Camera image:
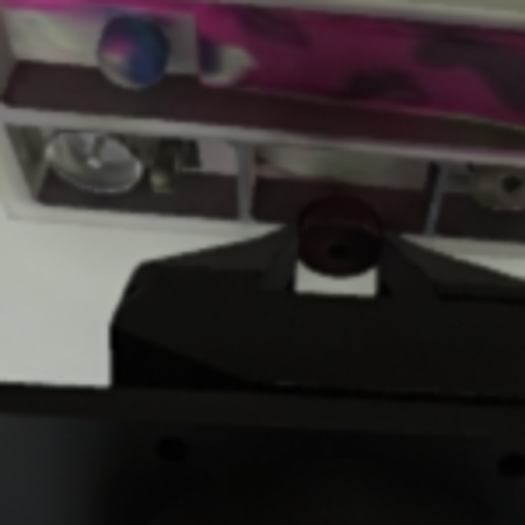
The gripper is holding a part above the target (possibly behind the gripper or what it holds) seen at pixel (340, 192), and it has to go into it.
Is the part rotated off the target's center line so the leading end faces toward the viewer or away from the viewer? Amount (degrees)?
away, 6 degrees
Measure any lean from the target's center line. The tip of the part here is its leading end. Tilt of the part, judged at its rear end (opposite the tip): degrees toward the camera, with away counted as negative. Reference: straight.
6°
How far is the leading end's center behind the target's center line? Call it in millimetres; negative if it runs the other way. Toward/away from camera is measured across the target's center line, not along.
7.7
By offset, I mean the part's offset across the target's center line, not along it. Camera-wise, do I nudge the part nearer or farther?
nearer
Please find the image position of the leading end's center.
[340, 224]
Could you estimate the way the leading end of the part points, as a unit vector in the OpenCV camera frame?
[0.01, -0.73, 0.68]
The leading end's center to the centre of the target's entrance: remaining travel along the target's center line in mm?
3.6 mm
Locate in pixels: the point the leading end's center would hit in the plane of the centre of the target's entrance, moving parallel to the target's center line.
[341, 212]
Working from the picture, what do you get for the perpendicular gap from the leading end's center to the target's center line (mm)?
7.7 mm
